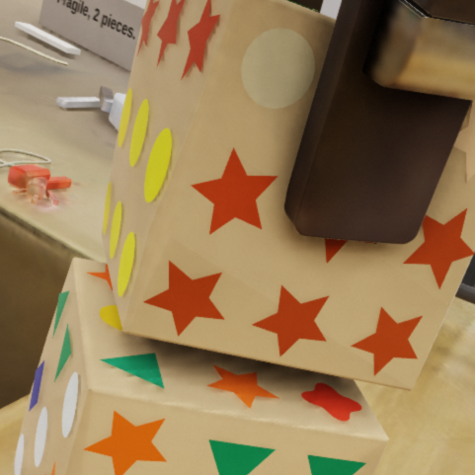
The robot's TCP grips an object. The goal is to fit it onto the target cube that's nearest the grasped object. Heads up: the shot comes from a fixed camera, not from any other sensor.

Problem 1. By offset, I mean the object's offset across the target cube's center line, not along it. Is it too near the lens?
No
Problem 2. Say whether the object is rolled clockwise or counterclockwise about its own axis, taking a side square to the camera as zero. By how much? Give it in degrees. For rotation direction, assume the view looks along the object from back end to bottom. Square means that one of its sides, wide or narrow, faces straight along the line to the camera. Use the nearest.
Counterclockwise, 19.0 degrees
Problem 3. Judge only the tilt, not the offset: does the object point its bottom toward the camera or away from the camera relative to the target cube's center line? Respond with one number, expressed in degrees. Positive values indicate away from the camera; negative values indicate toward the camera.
-4.4
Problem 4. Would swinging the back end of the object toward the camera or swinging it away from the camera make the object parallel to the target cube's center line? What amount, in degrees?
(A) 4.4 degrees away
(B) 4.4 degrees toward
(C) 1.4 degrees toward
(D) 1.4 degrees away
B
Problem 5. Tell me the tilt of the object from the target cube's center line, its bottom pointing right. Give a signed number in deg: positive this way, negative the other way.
1.1
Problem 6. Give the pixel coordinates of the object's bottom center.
(240, 309)
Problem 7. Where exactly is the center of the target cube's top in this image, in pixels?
(220, 335)
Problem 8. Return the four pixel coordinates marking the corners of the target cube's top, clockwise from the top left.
(74, 251), (307, 301), (394, 435), (90, 386)
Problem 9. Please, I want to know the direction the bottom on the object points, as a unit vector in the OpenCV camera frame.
[-0.30, 0.88, 0.36]
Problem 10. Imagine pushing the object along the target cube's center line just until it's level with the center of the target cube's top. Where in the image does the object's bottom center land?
(233, 330)
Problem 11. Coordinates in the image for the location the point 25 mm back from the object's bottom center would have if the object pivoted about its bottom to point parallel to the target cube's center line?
(281, 194)
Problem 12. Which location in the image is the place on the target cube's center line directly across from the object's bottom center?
(228, 314)
